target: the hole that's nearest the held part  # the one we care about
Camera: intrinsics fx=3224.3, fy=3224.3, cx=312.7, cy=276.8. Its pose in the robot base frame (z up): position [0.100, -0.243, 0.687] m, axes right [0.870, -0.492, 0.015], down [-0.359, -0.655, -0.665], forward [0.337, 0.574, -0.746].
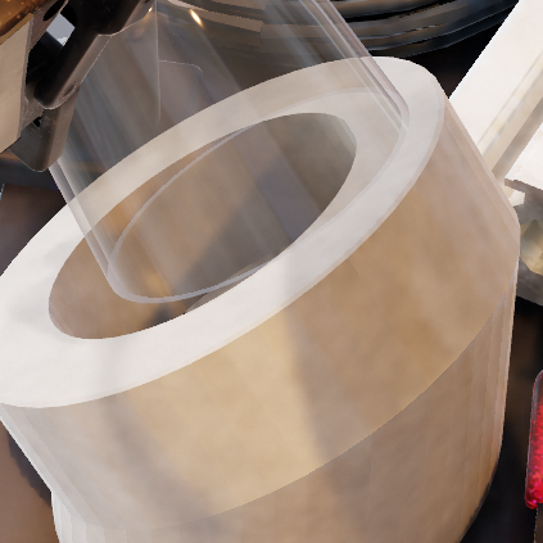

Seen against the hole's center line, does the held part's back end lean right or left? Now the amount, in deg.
0°
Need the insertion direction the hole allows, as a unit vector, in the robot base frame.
[0.29, -0.51, -0.81]
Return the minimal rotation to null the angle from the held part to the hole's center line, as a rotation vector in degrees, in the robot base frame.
[0, 0, 0]
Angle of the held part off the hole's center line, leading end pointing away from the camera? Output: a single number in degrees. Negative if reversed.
-1
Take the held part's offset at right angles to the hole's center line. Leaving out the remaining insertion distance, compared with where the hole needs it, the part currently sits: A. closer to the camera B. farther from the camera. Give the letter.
A
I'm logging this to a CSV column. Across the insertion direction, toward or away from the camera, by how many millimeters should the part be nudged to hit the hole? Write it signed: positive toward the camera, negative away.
-11.8
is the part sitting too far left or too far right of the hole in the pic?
too far right
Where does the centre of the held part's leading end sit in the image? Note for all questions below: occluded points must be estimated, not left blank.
x=256, y=192
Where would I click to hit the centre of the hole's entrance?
x=200, y=222
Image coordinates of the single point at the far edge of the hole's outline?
x=166, y=167
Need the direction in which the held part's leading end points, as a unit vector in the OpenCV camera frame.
[0.49, 0.77, 0.40]
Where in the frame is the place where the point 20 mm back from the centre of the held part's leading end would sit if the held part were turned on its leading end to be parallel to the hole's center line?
x=211, y=121
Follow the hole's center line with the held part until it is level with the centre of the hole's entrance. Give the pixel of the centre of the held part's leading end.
x=265, y=205
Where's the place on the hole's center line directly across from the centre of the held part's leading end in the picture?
x=192, y=210
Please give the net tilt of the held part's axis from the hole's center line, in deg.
1
